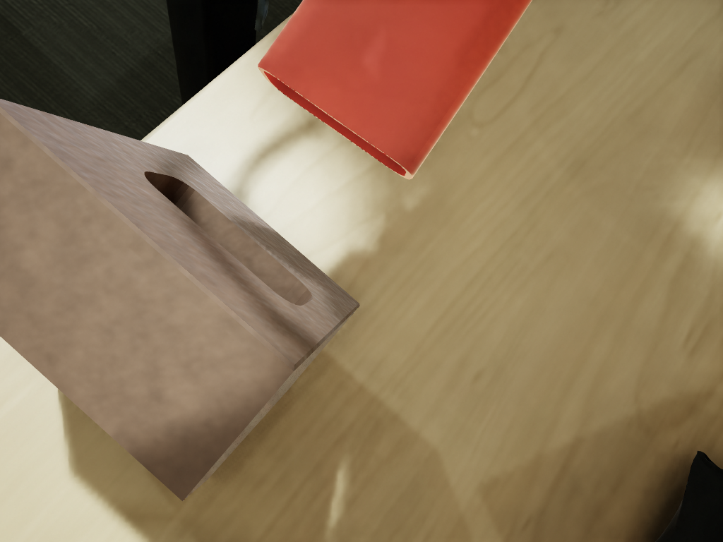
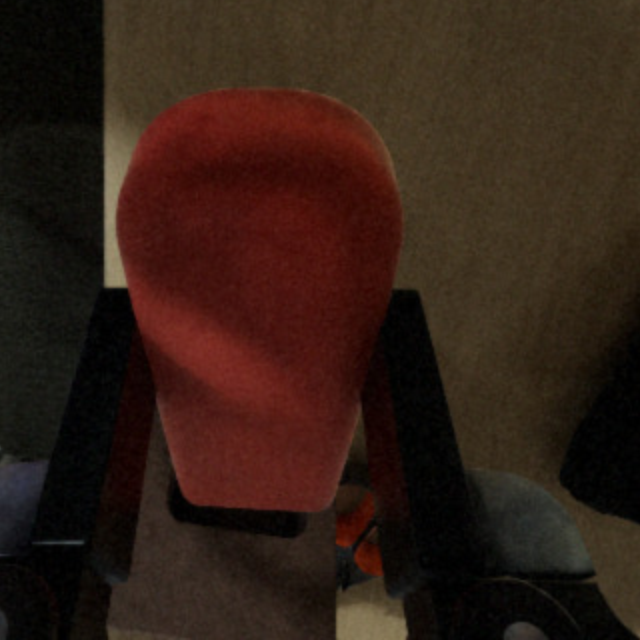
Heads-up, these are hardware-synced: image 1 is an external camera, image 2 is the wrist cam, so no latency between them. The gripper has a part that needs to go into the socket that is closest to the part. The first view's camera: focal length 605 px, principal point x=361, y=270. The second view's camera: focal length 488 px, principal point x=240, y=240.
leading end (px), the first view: x=335, y=126
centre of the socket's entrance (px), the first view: x=232, y=237
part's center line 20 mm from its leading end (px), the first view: x=385, y=54
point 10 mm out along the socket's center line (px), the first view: x=258, y=205
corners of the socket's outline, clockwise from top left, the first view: x=132, y=168, x=181, y=178, x=318, y=296, x=294, y=309
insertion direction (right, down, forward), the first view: [-0.64, 0.75, 0.13]
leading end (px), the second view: x=257, y=469
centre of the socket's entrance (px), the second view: x=239, y=486
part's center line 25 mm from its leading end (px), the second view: x=257, y=433
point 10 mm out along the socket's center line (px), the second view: x=241, y=480
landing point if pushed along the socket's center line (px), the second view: x=247, y=495
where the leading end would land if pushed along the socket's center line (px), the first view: x=239, y=245

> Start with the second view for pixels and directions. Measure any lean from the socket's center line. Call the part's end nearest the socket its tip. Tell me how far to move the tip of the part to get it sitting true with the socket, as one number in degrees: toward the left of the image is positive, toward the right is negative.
5°

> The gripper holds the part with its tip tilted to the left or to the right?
The tip is tilted to the right.

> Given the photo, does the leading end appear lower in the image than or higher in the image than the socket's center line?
lower

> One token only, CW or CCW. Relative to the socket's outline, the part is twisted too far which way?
CCW

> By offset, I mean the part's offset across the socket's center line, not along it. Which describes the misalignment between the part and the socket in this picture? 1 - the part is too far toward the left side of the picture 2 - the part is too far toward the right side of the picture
2

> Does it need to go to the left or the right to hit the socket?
left

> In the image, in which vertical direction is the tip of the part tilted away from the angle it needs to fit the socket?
Down

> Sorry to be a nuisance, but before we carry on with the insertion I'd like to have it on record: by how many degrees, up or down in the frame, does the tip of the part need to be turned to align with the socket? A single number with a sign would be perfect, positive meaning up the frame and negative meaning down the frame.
+6°

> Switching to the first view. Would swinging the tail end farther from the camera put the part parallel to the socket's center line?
no

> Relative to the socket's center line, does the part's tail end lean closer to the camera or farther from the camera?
farther
